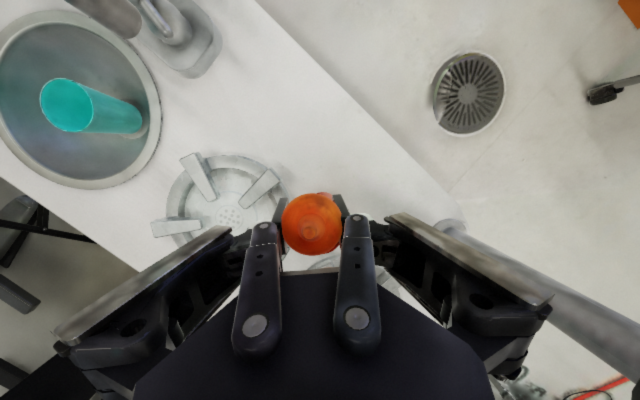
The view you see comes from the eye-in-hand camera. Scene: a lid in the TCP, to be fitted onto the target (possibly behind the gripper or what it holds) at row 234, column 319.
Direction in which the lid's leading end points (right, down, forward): [-0.04, -0.02, 1.00]
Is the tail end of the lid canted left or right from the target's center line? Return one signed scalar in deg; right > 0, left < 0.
1
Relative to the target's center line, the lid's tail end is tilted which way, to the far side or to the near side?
Near side
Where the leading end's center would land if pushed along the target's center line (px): (312, 212)
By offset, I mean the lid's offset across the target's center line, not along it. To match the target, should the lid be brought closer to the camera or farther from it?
Farther
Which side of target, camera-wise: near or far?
Near.
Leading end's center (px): (312, 224)
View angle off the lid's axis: 7°
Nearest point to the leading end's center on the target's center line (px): (321, 251)
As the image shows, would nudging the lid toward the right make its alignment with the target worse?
No
